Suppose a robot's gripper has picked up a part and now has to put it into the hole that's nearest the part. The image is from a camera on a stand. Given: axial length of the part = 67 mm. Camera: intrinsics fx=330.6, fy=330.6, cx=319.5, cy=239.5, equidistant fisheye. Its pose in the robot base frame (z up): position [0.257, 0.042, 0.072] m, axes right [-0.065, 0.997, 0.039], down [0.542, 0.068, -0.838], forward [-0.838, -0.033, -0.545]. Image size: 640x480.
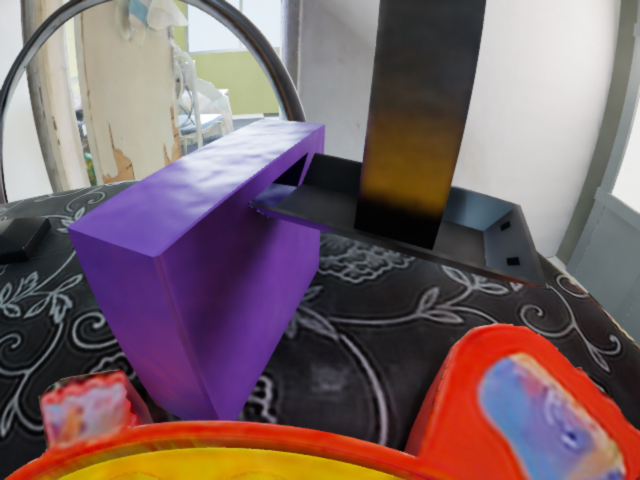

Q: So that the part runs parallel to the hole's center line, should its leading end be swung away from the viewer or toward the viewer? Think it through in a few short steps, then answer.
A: Leading end at [287, 186]
50 mm back along its center line: [467, 233]
If it were straight, that would be at [469, 220]
The difference has a component of 1.7 px toward the viewer
At about 0.74 px/mm, that's 1.7 / 0.74 = 2.3 mm
Its back end leans asin(2.3 / 50) = 3° that way, so its leading end points away from the viewer
Answer: toward
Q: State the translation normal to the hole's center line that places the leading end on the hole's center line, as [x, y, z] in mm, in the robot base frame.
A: [-1.2, 0.3, -0.9]
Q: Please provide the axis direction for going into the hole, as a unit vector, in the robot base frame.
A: [-0.24, -0.97, 0.00]
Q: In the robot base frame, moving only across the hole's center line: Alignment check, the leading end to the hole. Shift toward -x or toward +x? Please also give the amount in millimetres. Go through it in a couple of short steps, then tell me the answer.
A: Move toward the bottom of the picture ≈ 0.3 mm, along [0.42, -0.10, -0.90]
Move away from the viewer ≈ 1.6 mm, along [-0.87, 0.22, -0.43]
x: 0.3 × 0.42 + 1.6 × -0.87 = -1.3 mm
Answer: -x, 1.3 mm
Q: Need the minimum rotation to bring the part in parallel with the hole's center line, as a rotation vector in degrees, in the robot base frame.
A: [2, -1, 4]
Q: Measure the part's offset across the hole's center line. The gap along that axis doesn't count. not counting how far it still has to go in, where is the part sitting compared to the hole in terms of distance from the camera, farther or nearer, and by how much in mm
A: nearer, 1.6 mm
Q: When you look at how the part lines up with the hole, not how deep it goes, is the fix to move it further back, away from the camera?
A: Yes
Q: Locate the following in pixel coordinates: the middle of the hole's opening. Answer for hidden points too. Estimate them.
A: [283, 187]
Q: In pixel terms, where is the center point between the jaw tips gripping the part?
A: [398, 226]
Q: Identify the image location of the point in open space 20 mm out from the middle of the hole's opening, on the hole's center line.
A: [352, 198]
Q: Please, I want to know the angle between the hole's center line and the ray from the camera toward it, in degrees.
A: 69°
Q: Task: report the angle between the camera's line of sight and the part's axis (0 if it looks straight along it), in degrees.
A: 67°
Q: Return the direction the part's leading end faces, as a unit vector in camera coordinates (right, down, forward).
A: [-0.93, -0.27, 0.27]
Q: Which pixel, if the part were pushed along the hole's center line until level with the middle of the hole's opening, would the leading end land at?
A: [282, 185]
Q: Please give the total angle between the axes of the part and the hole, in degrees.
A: 5°
